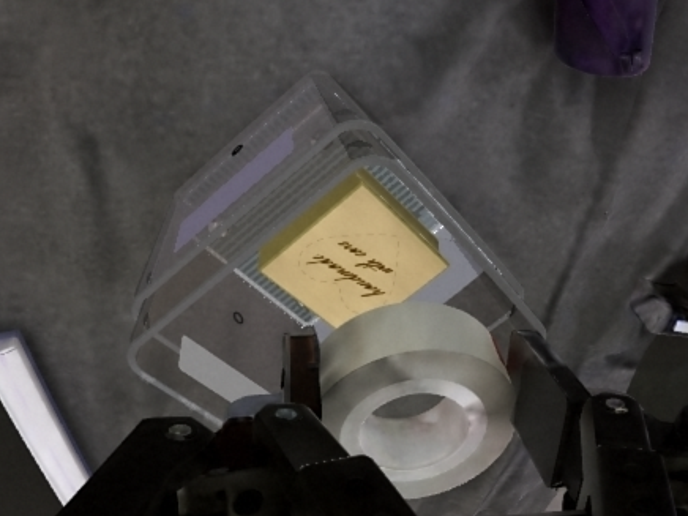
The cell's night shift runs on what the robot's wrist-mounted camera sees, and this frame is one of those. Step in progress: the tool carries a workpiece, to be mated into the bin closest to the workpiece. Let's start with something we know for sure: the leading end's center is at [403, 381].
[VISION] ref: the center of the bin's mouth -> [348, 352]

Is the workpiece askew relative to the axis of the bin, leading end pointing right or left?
Right
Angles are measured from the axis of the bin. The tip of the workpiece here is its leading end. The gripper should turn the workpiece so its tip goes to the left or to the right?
So the tip goes to the left.
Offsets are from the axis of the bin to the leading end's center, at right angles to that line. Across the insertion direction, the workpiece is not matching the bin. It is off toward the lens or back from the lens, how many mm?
Toward the lens, 9.7 mm.
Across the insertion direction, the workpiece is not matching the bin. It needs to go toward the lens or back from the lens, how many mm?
Back from the lens, 9.7 mm.
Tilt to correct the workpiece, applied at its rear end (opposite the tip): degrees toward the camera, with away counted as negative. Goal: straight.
-5°
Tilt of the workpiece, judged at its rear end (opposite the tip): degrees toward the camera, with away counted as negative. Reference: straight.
5°
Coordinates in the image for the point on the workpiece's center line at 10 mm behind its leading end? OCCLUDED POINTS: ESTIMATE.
[409, 408]
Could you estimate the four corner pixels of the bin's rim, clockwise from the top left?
[124, 359], [374, 153], [547, 341], [327, 483]
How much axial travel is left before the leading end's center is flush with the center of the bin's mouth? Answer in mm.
25.9 mm
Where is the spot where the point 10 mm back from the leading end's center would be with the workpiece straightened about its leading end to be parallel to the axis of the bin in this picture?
[412, 409]
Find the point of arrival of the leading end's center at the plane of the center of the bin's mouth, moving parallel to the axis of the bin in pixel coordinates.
[383, 318]
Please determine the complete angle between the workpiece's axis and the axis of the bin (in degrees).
6
